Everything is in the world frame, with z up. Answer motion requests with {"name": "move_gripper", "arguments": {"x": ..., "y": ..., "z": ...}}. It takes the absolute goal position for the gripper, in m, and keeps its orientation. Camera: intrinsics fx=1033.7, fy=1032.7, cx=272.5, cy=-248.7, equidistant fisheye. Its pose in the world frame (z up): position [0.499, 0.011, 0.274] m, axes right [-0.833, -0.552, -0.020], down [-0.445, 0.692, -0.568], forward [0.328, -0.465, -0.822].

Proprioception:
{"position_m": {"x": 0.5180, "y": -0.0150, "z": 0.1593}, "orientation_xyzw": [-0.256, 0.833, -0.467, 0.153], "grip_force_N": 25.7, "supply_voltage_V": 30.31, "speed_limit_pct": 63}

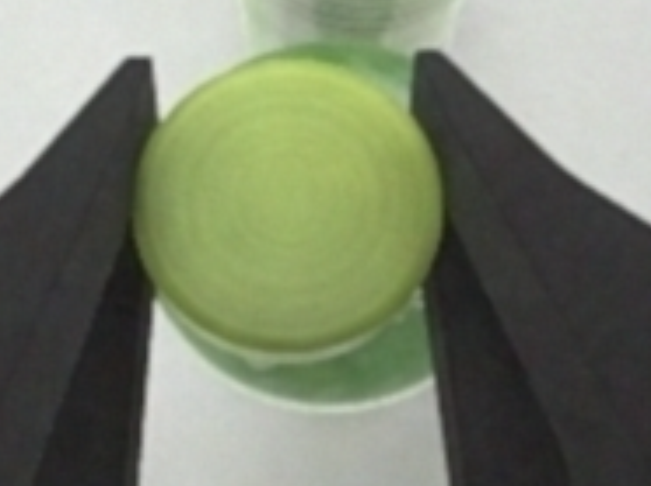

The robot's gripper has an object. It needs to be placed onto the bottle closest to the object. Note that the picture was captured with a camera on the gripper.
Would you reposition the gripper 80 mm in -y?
{"name": "move_gripper", "arguments": {"x": 0.5180, "y": -0.0950, "z": 0.1593}}

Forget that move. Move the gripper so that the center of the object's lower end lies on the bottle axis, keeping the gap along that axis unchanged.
{"name": "move_gripper", "arguments": {"x": 0.5180, "y": -0.0261, "z": 0.1593}}
